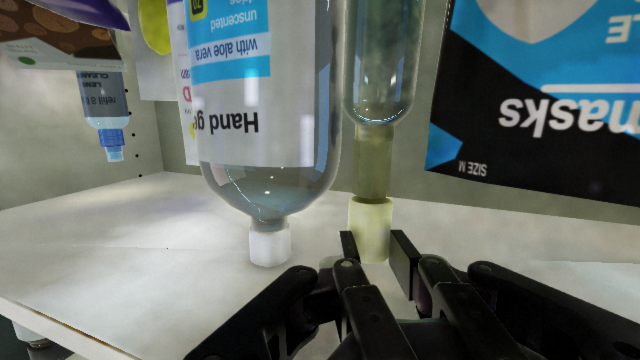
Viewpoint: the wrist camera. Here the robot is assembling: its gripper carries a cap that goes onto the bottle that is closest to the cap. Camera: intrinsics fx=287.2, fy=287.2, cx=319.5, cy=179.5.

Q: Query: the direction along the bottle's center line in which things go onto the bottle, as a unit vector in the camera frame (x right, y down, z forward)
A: [0.00, -0.97, -0.25]

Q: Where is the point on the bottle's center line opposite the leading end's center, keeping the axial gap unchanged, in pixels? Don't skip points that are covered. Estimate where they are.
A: (370, 199)

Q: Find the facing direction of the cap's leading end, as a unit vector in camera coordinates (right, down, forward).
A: [0.01, -0.98, -0.18]

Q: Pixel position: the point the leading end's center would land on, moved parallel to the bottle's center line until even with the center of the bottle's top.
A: (371, 193)

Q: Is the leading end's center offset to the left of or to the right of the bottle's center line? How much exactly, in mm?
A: 0.3 mm right

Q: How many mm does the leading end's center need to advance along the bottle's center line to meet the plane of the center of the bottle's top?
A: 3.5 mm

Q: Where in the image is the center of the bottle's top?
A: (370, 193)

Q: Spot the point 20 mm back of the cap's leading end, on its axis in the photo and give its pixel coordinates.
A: (369, 232)

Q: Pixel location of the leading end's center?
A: (370, 199)
